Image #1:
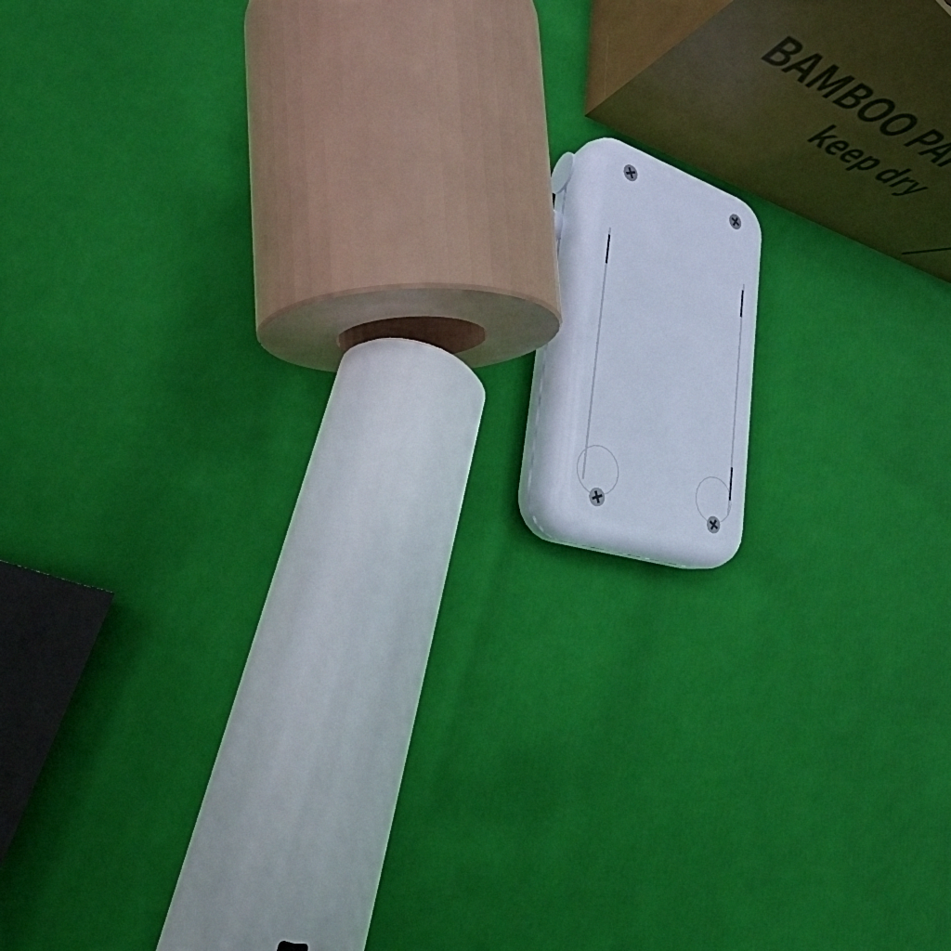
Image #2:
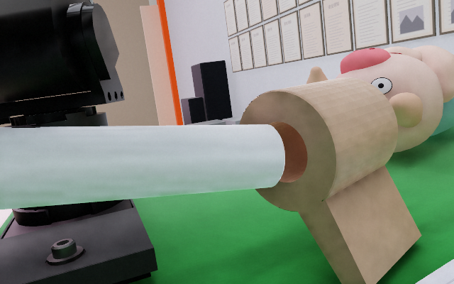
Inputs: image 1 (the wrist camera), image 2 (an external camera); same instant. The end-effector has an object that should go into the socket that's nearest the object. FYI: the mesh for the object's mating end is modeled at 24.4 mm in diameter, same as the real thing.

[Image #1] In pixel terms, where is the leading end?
[415, 375]
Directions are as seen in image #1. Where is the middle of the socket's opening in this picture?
[412, 339]
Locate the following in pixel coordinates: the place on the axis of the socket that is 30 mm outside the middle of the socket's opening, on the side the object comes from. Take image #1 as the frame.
[423, 519]
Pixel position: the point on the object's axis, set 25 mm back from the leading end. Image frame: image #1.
[378, 513]
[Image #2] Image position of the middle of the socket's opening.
[281, 152]
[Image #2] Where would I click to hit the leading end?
[271, 155]
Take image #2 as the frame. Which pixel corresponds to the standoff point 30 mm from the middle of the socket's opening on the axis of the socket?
[227, 172]
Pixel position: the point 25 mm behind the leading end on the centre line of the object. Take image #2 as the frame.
[210, 158]
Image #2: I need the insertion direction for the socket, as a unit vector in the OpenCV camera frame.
[0.72, -0.21, 0.66]
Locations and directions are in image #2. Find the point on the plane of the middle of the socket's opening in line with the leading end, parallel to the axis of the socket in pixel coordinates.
[281, 152]
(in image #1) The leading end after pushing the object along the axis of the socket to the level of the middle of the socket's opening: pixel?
[413, 339]
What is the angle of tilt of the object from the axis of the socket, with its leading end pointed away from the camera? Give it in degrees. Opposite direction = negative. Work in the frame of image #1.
+17
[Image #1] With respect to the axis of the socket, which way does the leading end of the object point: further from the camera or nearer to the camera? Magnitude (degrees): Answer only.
17 degrees further
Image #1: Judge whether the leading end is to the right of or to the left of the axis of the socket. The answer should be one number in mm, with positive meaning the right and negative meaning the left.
+0.1
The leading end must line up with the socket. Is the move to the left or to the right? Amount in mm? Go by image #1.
0.1 mm left
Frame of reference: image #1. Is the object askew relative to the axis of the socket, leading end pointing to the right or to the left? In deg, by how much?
16 degrees right
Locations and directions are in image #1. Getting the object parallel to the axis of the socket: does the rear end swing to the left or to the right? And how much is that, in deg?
16 degrees right
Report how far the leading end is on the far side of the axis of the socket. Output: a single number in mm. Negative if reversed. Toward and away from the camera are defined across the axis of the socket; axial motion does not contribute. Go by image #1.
-0.2
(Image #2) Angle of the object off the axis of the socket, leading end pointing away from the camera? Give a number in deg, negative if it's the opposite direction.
-18
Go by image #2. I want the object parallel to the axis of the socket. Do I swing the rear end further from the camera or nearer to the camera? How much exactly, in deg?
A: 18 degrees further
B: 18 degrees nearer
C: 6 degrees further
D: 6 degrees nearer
B
